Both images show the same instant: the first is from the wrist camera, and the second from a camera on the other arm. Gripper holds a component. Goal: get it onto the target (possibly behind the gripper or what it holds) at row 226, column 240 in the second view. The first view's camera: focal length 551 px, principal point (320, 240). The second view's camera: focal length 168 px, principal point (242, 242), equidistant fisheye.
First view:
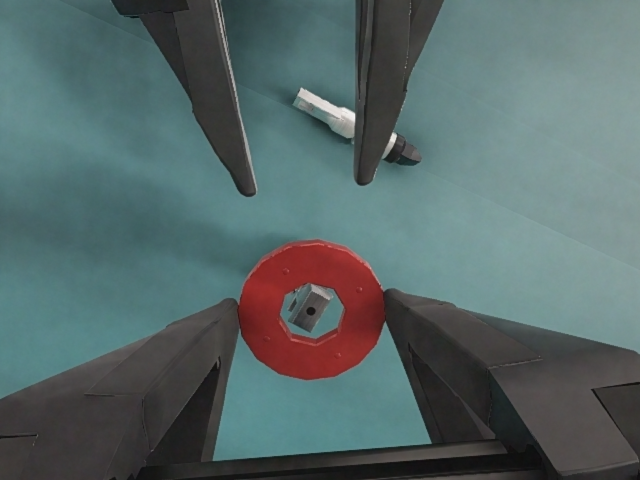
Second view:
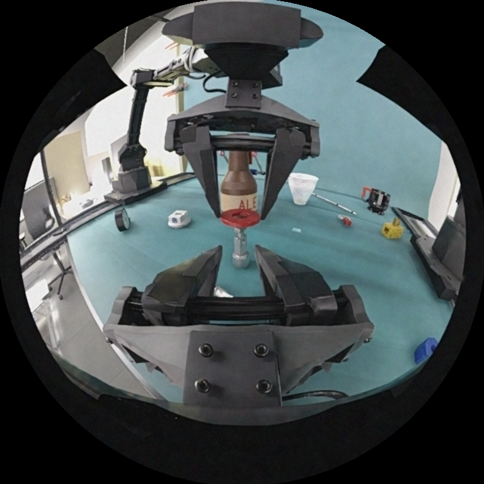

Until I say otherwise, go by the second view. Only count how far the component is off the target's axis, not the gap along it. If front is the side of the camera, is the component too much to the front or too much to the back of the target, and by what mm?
Too much to the front, 5.9 mm.

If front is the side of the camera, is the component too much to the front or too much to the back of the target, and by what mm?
Too much to the front, 5.9 mm.

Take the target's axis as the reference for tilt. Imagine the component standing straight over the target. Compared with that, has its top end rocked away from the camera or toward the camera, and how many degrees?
Away from the camera, 2 degrees.

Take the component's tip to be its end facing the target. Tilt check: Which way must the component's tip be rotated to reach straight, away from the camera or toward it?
The tip must be rotated 2° away from the camera.

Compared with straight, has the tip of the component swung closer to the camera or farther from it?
closer

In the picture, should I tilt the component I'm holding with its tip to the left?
No
